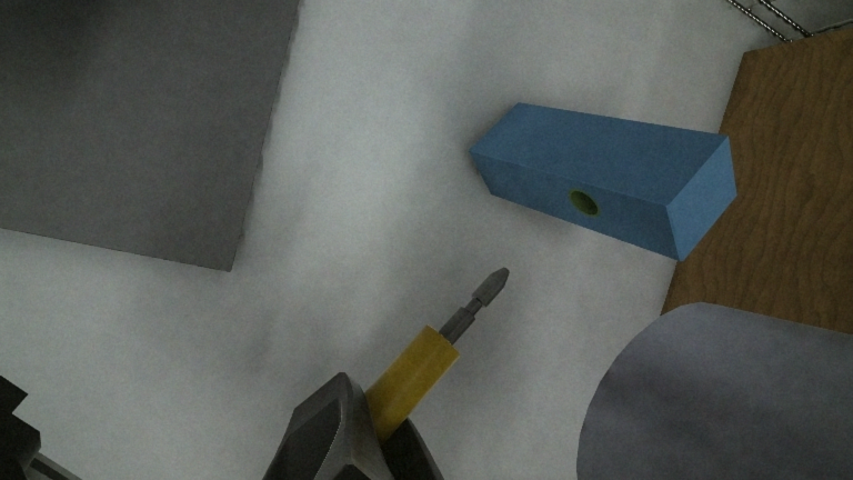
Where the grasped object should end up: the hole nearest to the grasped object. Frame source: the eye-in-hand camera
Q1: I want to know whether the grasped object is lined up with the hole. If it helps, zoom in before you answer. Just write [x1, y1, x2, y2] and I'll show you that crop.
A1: [440, 170, 650, 380]
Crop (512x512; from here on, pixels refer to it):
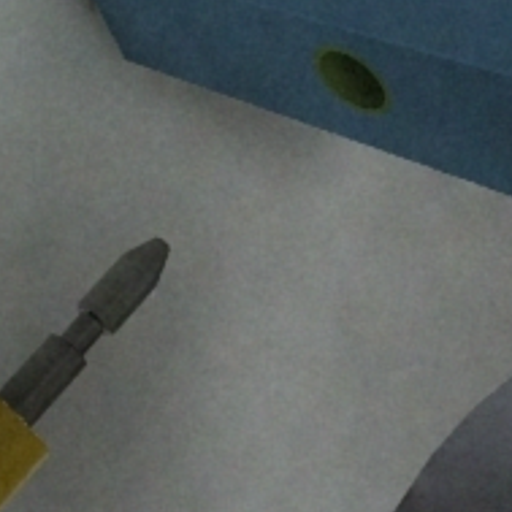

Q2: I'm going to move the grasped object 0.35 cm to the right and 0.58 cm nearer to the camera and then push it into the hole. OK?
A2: Not yet. Swing the grasped object's back end 3 degrees nearer to the camera, pivoting on its leading end. Then make that move, and guide it straight in.

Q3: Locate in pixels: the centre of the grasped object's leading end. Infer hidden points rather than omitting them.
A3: (163, 242)

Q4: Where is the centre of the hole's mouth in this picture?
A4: (351, 80)

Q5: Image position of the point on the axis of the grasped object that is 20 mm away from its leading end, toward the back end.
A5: (60, 358)

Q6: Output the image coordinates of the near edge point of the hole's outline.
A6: (365, 66)

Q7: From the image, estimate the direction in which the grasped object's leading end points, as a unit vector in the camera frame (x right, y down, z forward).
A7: [0.67, -0.71, 0.21]

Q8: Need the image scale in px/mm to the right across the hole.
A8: 7.9

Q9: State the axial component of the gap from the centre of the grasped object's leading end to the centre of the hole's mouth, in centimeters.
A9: 3.15

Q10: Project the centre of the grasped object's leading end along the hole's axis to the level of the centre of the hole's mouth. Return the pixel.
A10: (316, 78)

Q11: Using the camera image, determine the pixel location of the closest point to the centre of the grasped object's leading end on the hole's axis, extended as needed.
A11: (195, 250)

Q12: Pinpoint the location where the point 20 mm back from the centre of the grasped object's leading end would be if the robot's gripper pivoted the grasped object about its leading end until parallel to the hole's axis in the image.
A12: (59, 354)
